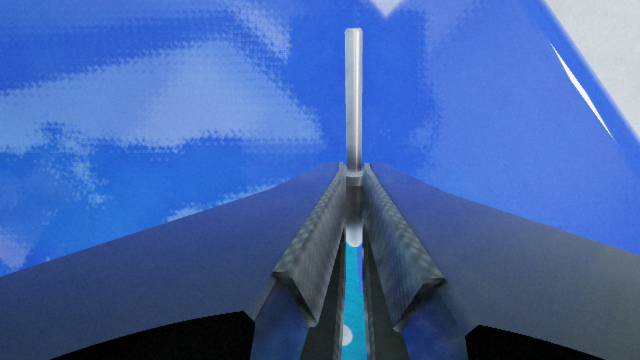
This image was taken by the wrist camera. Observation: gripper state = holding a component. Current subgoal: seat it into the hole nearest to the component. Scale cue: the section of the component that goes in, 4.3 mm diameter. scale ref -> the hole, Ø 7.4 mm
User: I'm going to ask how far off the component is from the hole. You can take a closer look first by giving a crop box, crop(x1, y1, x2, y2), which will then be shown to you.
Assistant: crop(170, 10, 520, 360)
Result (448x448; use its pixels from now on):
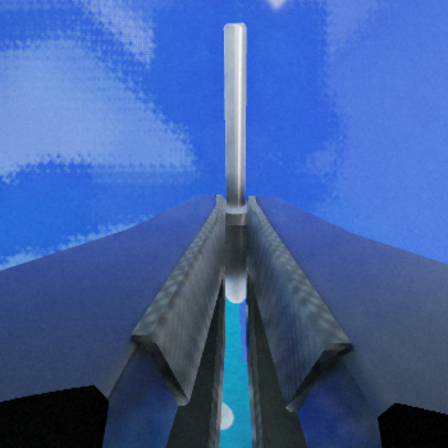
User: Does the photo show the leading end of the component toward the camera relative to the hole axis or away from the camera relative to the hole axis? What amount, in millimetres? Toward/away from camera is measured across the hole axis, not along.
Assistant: 3.5 mm toward
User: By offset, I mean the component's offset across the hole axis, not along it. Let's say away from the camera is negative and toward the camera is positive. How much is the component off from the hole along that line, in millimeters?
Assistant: +3.5 mm
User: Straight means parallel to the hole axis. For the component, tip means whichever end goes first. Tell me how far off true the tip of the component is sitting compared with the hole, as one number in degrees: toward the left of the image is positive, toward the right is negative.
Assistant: -8.7°
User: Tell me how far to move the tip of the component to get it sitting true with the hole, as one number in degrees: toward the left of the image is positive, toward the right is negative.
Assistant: 8.7°
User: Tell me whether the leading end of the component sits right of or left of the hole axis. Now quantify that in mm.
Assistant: 0.5 mm left
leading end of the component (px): [236, 299]
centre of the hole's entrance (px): [217, 415]
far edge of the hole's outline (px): [219, 402]
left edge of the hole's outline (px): [201, 411]
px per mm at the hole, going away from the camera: 3.6
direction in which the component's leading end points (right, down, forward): [0.05, 0.90, 0.44]
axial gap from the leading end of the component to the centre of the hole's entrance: 36.4 mm
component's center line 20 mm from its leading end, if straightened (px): [253, 205]
